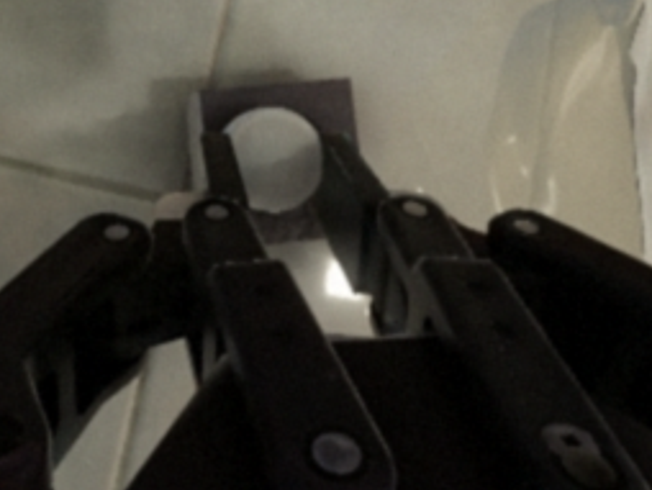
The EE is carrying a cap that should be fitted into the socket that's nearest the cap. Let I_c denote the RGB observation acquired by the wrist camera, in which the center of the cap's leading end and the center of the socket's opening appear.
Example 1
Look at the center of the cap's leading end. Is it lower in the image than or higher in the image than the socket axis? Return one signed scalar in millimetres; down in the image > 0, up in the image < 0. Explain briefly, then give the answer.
Leading end at (264, 158), socket at (280, 158)
Gap along the axis ≈ 2.5 mm
Pushed straight in, it lands at (262, 158)
Its miss has a component of 0.2 px down in the image
Scale that way ≈ 3.83 px/mm
Offset = 0.2 / 3.83 = 0.1 mm
=> 0.1
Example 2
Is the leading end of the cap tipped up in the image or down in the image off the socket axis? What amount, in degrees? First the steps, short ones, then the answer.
Leading end at (264, 158)
10 mm back along its center line: (272, 159)
If it were straight, that would be at (274, 158)
The difference has a component of 0.3 px down in the image
At about 4.12 px/mm, that's 0.3 / 4.12 = 0.1 mm
Its tail end leans asin(0.1 / 10) = 1° that way, so its leading end points up in the image
=> up, 1°
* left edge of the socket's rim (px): (230, 158)
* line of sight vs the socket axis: 15°
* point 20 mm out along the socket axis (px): (302, 158)
